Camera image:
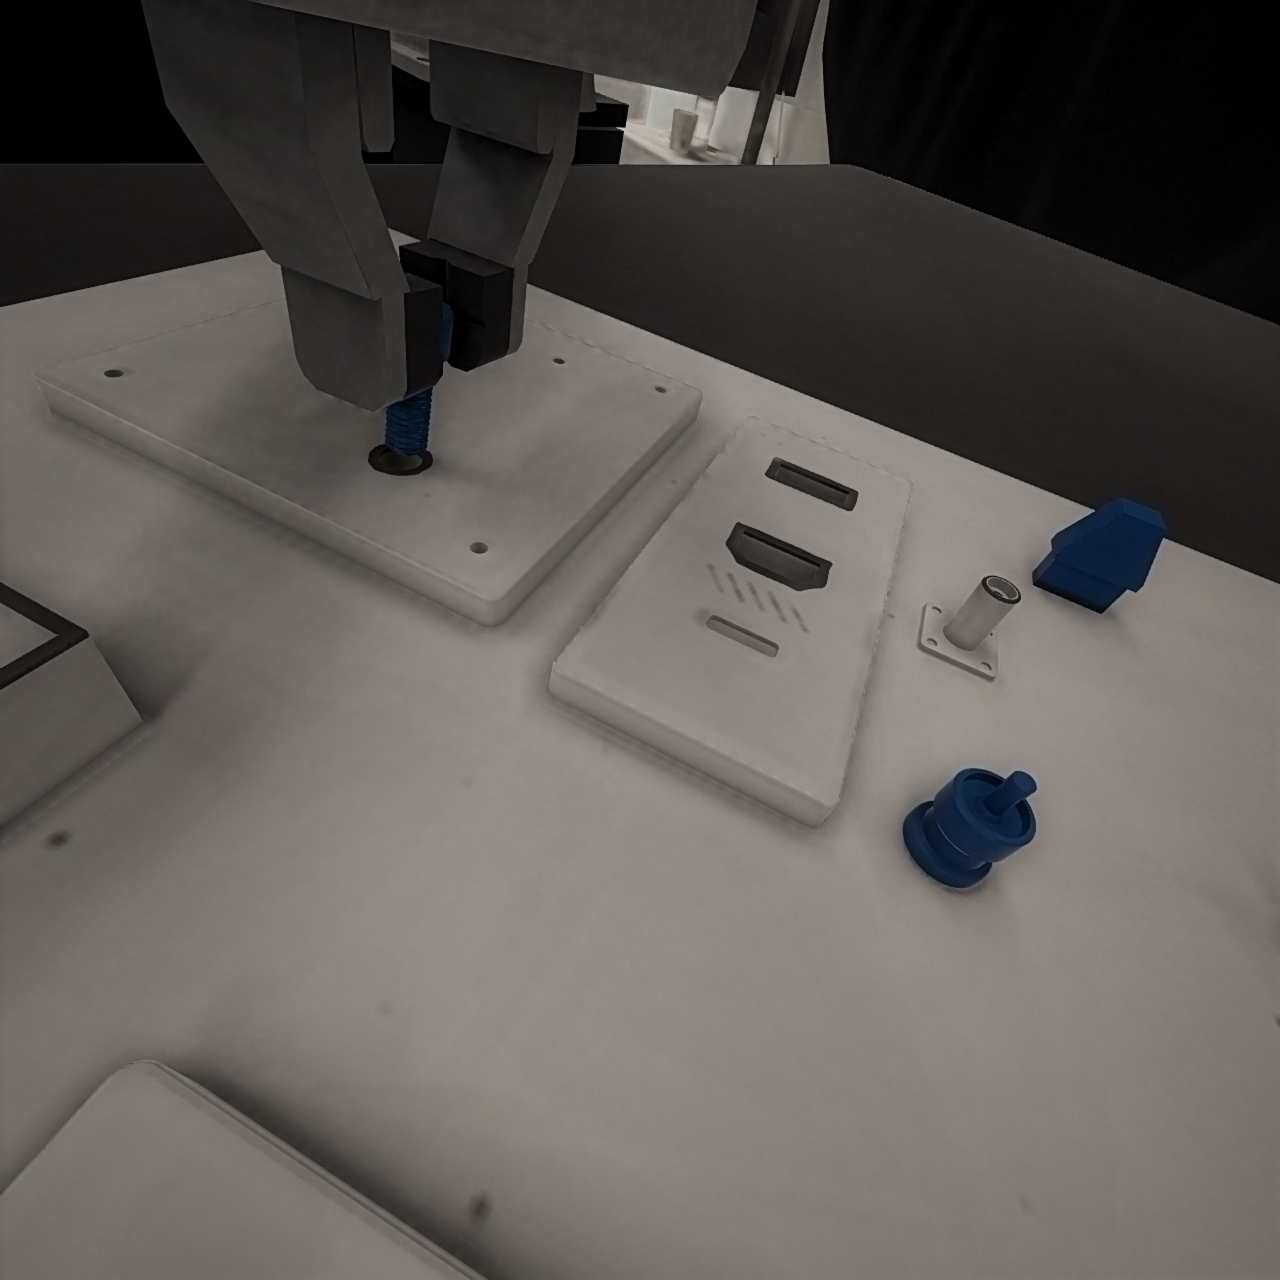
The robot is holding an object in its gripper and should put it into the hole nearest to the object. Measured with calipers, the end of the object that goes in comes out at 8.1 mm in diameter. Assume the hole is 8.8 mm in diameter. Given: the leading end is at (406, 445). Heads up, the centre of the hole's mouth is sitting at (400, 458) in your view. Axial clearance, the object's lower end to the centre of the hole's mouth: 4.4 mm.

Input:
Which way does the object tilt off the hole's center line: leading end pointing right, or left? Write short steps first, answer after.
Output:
Leading end at (406, 445)
10 mm back along its center line: (409, 400)
If it were straight, that would be at (403, 399)
The difference has a component of 6.1 px right
At about 5.5 px/mm, that's 6.1 / 5.5 = 1.1 mm
Its rear end leans asin(1.1 / 10) = 6° that way, so its leading end points left
Final answer: Left

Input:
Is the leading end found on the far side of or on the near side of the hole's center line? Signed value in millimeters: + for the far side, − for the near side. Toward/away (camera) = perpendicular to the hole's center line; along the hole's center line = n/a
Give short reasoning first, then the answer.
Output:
Leading end at (406, 445), hole at (400, 458)
Gap along the axis ≈ 4.4 mm
Pushed straight in, it lands at (407, 464)
Its miss has a component of 5.7 px to the near side
Scale that way ≈ 2.68 px/mm
Offset = 5.7 / 2.68 = 2.1 mm
Final answer: -2.1

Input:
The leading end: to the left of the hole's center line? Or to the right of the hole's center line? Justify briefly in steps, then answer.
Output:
Leading end at (406, 445), hole at (400, 458)
Gap along the axis ≈ 4.4 mm
Pushed straight in, it lands at (407, 464)
Its miss has a component of 6.4 px right
Scale that way ≈ 5.06 px/mm
Offset = 6.4 / 5.06 = 1.3 mm
Final answer: Right

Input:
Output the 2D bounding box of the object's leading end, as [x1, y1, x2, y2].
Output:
[384, 434, 427, 456]

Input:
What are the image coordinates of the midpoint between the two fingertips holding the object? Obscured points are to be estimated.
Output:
(422, 376)

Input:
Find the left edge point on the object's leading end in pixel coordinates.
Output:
(384, 442)

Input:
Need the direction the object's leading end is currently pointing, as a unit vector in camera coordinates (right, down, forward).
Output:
[-0.31, 0.66, 0.68]

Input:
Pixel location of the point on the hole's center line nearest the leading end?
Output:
(399, 439)
